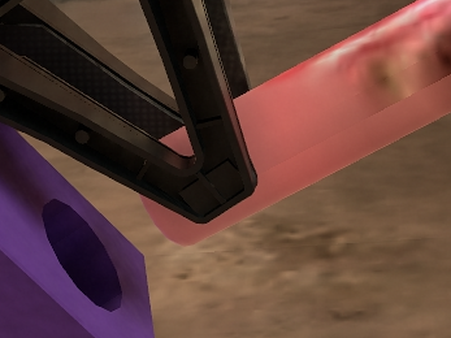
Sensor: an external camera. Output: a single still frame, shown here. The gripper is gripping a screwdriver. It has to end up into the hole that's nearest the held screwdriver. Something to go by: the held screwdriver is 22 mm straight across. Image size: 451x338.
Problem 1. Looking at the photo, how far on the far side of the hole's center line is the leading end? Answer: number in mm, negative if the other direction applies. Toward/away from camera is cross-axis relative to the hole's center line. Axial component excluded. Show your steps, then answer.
Leading end at (156, 203), hole at (82, 254)
Gap along the axis ≈ 18.3 mm
Pushed straight in, it lands at (84, 249)
Its miss has a component of 3.9 px farther from the camera
Scale that way ≈ 1.76 px/mm
Offset = 3.9 / 1.76 = 2.2 mm
Answer: +2.2
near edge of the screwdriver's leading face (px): (142, 211)
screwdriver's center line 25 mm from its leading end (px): (264, 146)
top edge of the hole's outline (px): (47, 199)
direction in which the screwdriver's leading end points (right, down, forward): [-0.82, 0.46, 0.33]
